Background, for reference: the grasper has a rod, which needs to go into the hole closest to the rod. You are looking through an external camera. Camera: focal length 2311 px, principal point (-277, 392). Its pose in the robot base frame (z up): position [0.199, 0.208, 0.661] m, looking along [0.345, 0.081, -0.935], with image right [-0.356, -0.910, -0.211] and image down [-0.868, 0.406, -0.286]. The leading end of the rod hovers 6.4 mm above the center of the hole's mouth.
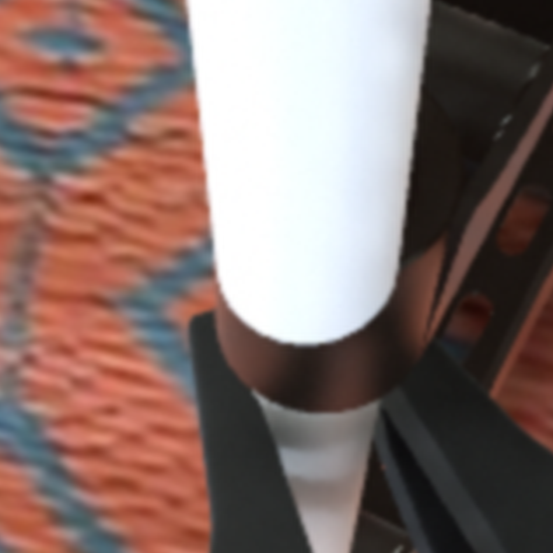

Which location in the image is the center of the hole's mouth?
(337, 169)
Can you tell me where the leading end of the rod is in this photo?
(306, 259)
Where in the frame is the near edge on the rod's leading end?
(299, 344)
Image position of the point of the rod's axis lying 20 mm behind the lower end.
(306, 164)
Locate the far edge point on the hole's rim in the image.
(344, 89)
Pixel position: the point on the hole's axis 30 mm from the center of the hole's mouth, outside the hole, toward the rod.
(353, 1)
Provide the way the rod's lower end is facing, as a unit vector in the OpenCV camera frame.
[0.23, 0.27, 0.93]
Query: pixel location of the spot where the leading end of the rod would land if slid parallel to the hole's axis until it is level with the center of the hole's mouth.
(304, 287)
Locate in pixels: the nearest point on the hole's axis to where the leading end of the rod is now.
(340, 138)
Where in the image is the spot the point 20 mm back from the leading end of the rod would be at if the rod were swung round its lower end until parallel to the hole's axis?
(313, 159)
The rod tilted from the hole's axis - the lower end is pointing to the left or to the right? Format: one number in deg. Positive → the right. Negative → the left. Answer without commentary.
+1
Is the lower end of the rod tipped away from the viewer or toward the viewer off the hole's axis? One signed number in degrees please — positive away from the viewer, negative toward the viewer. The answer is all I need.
+1
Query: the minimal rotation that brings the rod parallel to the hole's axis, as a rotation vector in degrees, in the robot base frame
[2, 0, 0]
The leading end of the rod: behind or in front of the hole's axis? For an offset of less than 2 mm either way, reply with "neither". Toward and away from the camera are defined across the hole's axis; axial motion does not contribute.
In front
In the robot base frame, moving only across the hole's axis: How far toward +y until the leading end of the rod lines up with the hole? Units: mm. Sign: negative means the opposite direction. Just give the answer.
-6.5
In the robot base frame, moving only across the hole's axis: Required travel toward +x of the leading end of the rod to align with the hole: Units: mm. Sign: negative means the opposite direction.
+7.9
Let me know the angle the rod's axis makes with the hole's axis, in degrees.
2
